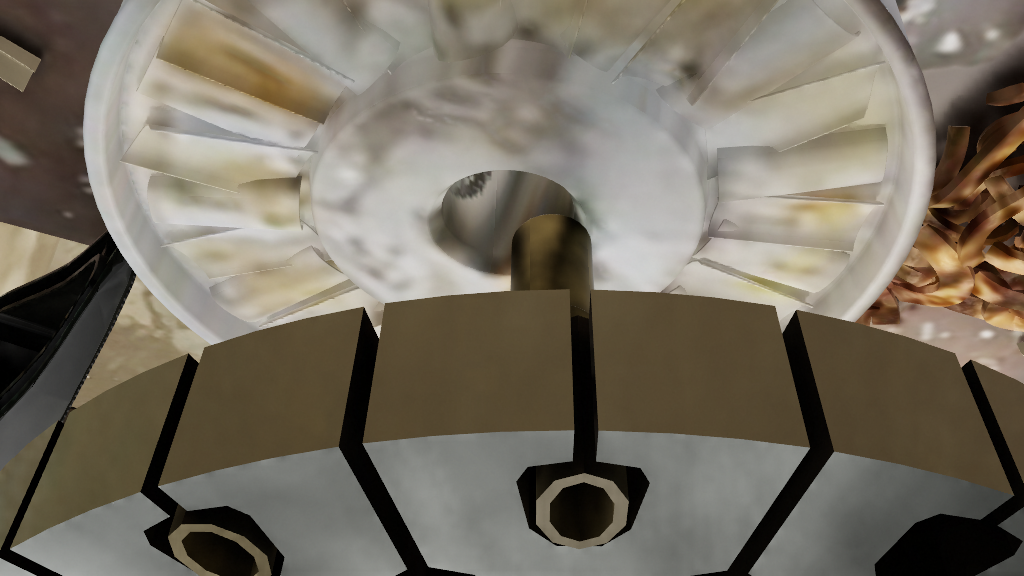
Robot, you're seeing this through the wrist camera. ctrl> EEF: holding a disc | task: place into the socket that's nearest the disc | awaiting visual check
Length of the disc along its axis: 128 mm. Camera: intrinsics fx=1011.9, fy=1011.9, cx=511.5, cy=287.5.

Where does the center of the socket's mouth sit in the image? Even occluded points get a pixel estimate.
[507, 226]

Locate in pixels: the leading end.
[551, 244]

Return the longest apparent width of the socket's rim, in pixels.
153

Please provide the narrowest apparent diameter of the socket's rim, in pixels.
101

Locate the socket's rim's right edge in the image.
[584, 228]

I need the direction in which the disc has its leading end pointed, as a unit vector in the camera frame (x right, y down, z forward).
[0.02, -0.68, 0.73]

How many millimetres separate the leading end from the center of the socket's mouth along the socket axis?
1 mm

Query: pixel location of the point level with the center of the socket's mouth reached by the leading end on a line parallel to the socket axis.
[551, 237]

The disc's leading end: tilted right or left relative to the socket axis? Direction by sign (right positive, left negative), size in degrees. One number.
-1

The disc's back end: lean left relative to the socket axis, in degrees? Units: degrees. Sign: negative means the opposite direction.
-1

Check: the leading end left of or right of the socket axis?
Right

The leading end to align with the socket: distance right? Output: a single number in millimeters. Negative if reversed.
-7

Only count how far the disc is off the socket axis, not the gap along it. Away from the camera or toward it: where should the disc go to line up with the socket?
Toward it

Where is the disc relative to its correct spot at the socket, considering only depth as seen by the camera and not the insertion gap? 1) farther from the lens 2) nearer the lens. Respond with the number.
1

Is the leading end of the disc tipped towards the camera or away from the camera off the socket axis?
Away

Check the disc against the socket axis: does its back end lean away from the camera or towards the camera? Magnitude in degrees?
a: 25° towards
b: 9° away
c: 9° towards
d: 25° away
c
